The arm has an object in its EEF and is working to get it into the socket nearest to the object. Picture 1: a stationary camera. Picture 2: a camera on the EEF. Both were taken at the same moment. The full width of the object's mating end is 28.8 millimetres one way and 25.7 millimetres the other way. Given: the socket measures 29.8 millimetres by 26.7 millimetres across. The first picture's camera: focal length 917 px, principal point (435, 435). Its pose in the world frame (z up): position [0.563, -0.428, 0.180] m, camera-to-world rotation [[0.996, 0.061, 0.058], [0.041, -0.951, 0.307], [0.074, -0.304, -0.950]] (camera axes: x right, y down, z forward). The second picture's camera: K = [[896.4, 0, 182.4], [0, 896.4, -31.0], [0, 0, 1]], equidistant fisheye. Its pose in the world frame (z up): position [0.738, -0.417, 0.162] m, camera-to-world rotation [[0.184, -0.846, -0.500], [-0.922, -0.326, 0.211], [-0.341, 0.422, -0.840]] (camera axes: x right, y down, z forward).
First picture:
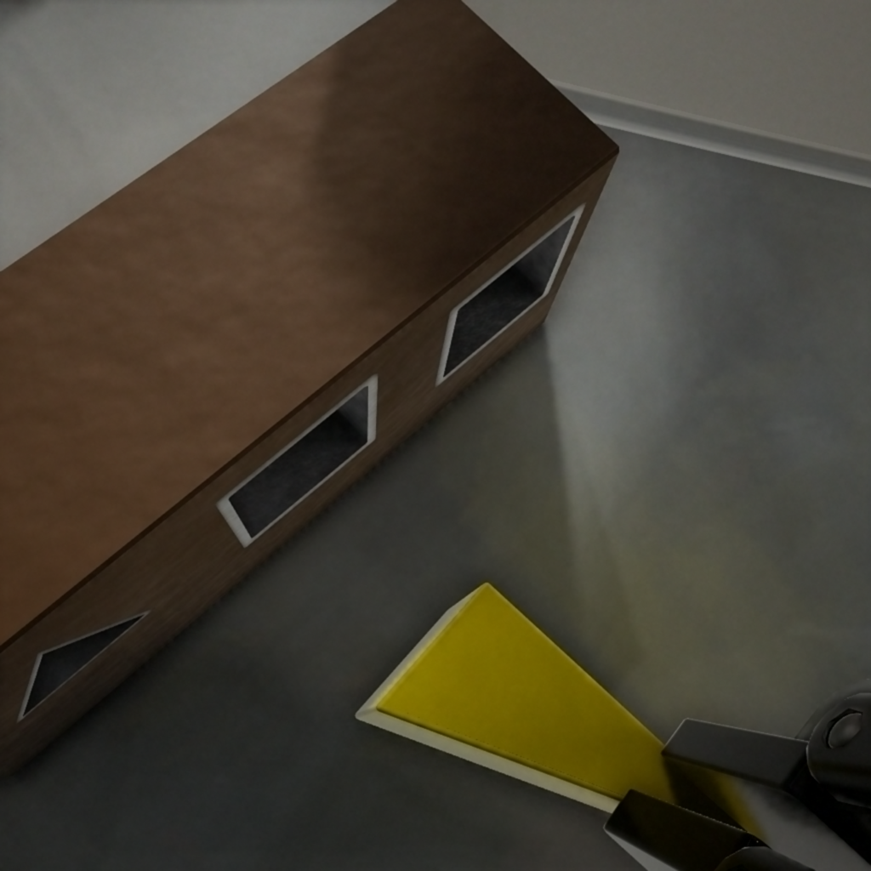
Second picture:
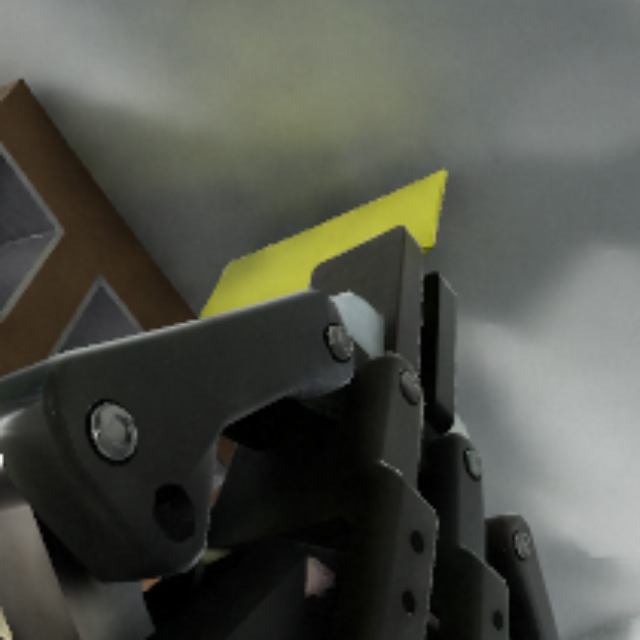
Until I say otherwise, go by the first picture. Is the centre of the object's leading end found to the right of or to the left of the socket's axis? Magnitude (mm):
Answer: 6.6 mm left

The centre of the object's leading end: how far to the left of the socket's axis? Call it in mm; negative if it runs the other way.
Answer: 6.6

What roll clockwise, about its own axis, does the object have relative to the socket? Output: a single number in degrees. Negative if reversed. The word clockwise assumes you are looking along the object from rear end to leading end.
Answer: 5.9

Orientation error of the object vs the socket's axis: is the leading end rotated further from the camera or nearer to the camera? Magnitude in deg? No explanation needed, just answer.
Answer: 4.6° nearer

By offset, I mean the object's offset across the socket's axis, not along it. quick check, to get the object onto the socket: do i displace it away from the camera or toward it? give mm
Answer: toward the camera, 7.1 mm
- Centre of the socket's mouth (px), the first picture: (306, 467)
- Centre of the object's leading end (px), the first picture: (416, 651)
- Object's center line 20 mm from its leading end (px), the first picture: (507, 738)
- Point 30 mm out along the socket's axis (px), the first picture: (431, 605)
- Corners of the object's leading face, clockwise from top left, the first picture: (449, 607), (487, 579), (374, 707), (353, 715)
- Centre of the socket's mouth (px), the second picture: (106, 361)
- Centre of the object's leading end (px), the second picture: (238, 336)
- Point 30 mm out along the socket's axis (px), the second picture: (203, 346)
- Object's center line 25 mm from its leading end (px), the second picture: (328, 306)
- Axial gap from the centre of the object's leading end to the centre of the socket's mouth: 33.4 mm
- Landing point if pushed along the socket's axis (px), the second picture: (131, 354)
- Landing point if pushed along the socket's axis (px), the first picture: (282, 501)

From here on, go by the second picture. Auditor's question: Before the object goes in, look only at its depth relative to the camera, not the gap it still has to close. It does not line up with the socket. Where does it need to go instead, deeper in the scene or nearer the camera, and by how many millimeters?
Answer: Nearer the camera, 9.6 mm

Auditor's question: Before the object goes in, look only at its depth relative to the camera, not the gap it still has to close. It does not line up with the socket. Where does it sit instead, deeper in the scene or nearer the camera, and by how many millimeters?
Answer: Deeper in the scene, 9.6 mm
